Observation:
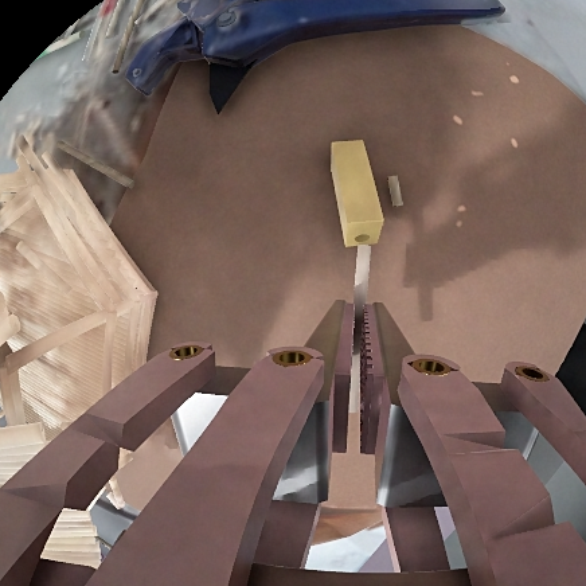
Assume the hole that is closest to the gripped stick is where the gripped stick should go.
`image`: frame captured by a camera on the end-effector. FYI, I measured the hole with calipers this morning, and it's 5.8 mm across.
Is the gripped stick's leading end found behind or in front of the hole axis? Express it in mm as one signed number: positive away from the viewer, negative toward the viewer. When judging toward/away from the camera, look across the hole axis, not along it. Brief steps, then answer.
Leading end at (364, 246), hole at (362, 238)
Gap along the axis ≈ 3.5 mm
Pushed straight in, it lands at (362, 238)
Its miss has a component of 0.2 px away from the viewer
Scale that way ≈ 1.23 px/mm
Offset = 0.2 / 1.23 = 0.2 mm
Final answer: +0.2
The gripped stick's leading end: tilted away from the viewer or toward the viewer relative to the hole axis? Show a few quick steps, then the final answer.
If it were straight, the gripped stick would be seen about 63° from end-on
It's seen about 75° from end-on
Its tail end leans 75 - 63 = 12° away from the viewer, so its leading end points toward the viewer
Final answer: Toward
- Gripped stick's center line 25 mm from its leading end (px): (359, 312)
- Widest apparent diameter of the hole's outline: 15 px
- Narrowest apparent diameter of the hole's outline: 7 px
